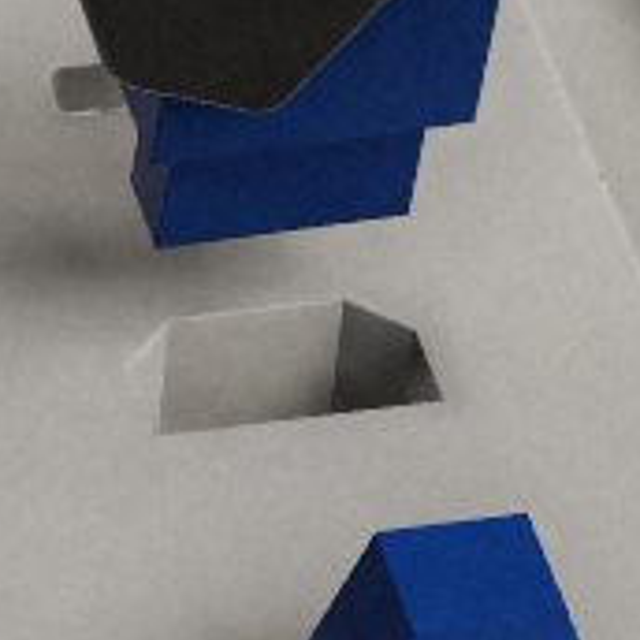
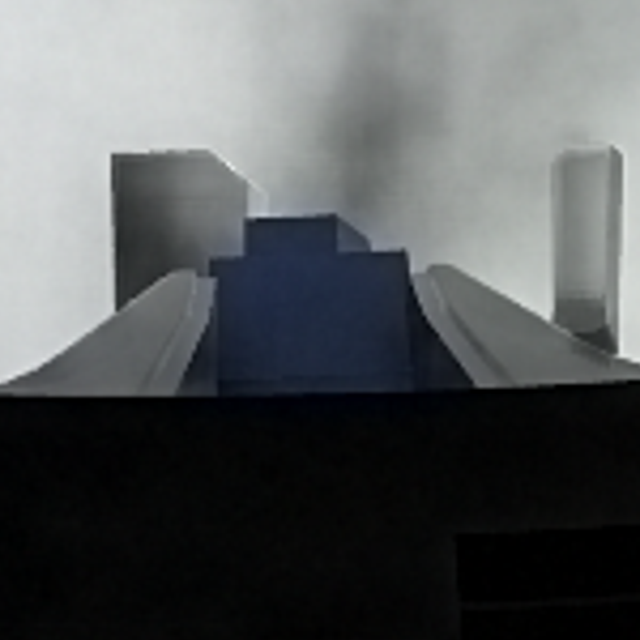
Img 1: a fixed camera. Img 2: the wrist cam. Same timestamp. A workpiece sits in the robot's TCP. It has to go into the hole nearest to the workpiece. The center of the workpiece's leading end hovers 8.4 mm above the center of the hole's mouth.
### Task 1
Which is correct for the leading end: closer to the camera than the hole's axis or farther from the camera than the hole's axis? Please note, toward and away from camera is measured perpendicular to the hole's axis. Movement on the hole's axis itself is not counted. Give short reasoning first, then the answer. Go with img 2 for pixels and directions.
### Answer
Img 2: leading end at x=311, y=325, hole at x=190, y=273
Img 1: leading end at x=265, y=185, hole at x=278, y=362
Let g be the gap along the axis, d the offset away from img 2's camera, and s the offset to the right in img 2
s ≈ 7.0 mm
In img 2 it looks 5.0 mm out along the axis: 0.44 g + 0.9 d - 0.04 s = 5.0
In img 1 it looks 10.8 mm out along the axis: 0.74 g + 0.34 d + 0.58 s = 10.8
Solving: g = 8.3 mm, d = 1.8 mm
Answer: Farther

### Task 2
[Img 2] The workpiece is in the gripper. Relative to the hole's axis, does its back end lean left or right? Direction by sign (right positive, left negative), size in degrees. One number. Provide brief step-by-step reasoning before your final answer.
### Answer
Leading end at x=311, y=325
10 mm back along its center line: x=314, y=397
If it were straight, that would be at x=331, y=394
The difference has a component of 16.8 px left
At about 16.36 px/mm, that's 16.8 / 16.36 = 1.0 mm
Its back end leans asin(1.0 / 10) = 6° that way, so its leading end points right
Answer: -6

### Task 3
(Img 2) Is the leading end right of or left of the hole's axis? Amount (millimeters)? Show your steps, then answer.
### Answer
Leading end at x=311, y=325, hole at x=190, y=273
Gap along the axis ≈ 8.4 mm
Pushed straight in, it lands at x=296, y=272
Its miss has a component of 103.9 px right
Scale that way ≈ 14.92 px/mm
Offset = 103.9 / 14.92 = 7.0 mm
Answer: Right, 7.0 mm
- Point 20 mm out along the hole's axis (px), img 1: x=305, y=122
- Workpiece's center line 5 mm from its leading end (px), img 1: x=275, y=131
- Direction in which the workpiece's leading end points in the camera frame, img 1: [-0.12, 0.67, 0.73]
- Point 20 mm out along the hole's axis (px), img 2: x=216, y=408
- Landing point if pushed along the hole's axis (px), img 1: x=254, y=285
